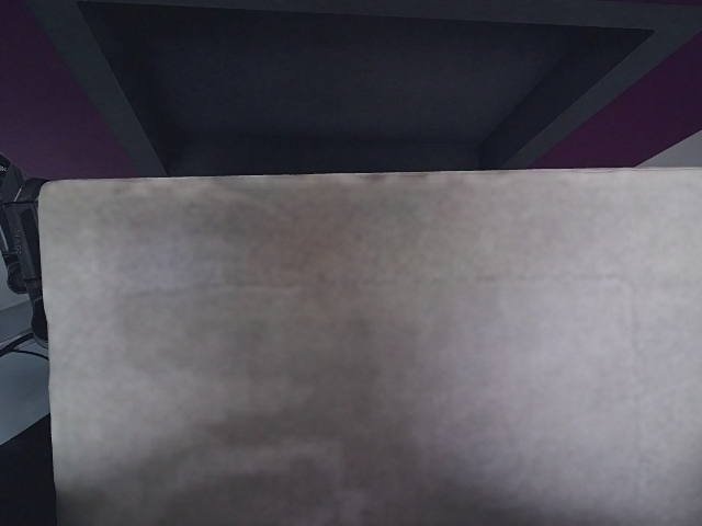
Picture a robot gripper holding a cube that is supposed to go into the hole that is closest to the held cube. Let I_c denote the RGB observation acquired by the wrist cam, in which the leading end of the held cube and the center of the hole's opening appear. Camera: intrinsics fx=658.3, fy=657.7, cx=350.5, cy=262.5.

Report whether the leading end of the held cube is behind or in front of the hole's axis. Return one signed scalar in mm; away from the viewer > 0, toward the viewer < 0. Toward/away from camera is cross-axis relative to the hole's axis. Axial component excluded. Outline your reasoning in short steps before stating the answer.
Leading end at (369, 180), hole at (348, 123)
Gap along the axis ≈ 15.2 mm
Pushed straight in, it lands at (367, 98)
Its miss has a component of 23.9 px toward the viewer
Scale that way ≈ 2.03 px/mm
Offset = 23.9 / 2.03 = 11.8 mm
Answer: -11.8

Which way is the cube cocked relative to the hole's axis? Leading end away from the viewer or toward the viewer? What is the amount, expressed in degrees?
toward, 15°

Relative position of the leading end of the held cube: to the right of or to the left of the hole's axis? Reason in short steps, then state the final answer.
Leading end at (369, 180), hole at (348, 123)
Gap along the axis ≈ 15.2 mm
Pushed straight in, it lands at (367, 98)
Its miss has a component of 20.0 px to the right
Scale that way ≈ 5.3 px/mm
Offset = 20.0 / 5.3 = 3.8 mm
Answer: right

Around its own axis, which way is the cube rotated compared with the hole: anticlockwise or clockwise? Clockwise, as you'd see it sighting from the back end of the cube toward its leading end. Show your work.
Across its leading end, its midline runs from (142, 185) to (597, 175)
Matched to the hole, that would run from (134, 185) to (585, 176)
So it's rolled about 7° anticlockwise
Answer: anticlockwise

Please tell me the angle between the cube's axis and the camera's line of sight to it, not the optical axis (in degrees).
89°

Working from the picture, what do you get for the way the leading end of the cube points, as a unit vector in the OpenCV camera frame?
[-0.02, -0.99, -0.10]

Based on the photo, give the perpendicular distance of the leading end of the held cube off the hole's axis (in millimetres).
12.4 mm
